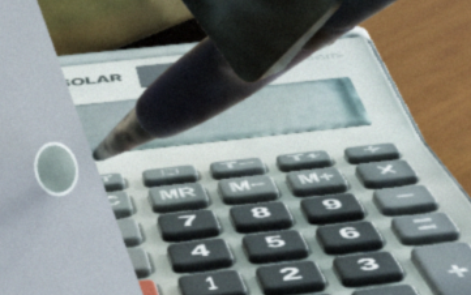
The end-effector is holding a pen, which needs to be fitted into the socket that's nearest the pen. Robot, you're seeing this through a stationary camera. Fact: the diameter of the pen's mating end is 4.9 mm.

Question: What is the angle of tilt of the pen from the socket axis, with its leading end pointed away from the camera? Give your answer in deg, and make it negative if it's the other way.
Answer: 1
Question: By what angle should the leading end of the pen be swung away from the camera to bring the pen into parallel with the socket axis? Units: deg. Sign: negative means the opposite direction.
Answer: -1
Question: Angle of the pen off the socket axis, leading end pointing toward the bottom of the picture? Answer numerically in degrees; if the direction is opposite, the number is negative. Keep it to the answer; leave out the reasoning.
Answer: 12
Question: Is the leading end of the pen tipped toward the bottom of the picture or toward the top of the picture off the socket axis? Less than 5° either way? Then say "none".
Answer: down
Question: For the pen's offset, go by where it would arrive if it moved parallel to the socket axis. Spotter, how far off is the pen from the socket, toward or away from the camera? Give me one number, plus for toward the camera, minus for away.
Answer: -6 mm
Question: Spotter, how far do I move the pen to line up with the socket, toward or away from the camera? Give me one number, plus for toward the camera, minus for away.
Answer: +6 mm
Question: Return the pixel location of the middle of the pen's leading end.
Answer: (95, 157)
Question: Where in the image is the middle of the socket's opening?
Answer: (56, 168)
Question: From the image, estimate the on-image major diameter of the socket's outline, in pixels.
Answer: 48 px
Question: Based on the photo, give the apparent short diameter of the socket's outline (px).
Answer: 38 px
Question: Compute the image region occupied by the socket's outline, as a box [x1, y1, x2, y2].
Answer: [37, 145, 75, 192]
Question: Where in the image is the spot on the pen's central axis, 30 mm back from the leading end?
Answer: (203, 81)
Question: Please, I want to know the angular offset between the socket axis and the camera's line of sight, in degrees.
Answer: 38°
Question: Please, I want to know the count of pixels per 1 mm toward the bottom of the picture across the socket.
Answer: 6.3
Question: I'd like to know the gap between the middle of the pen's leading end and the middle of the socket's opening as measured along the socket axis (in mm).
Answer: 3 mm
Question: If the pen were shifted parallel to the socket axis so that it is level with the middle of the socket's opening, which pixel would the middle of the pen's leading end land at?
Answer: (85, 159)
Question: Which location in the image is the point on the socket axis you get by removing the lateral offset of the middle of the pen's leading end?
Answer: (65, 166)
